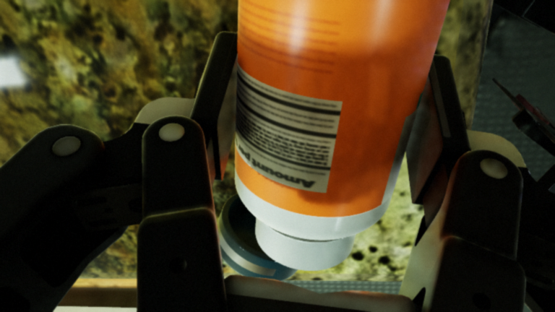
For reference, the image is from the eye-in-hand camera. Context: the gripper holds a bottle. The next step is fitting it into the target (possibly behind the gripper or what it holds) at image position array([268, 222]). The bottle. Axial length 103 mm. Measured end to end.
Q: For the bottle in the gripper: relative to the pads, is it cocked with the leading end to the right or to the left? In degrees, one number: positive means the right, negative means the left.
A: 0
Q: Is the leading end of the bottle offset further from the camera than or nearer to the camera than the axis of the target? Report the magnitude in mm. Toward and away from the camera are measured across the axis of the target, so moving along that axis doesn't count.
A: nearer, 16.7 mm
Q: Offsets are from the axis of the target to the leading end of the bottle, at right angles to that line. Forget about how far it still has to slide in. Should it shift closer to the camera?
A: No
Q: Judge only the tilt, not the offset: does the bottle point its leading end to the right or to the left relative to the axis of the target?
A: right
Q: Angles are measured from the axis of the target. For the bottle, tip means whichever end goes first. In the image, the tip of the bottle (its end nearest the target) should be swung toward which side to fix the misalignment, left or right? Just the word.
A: left
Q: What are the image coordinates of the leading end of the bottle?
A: [304, 232]
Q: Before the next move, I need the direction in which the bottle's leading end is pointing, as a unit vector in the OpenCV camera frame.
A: [-0.08, 0.84, 0.54]
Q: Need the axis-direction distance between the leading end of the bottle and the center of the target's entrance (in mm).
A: 18.2 mm
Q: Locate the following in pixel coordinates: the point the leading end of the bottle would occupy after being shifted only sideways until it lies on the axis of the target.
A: [284, 190]
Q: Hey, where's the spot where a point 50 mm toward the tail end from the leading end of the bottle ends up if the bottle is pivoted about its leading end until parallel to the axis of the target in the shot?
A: [371, 114]
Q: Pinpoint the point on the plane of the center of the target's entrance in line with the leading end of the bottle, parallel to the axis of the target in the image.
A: [285, 265]
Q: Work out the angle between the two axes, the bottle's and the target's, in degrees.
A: 16 degrees
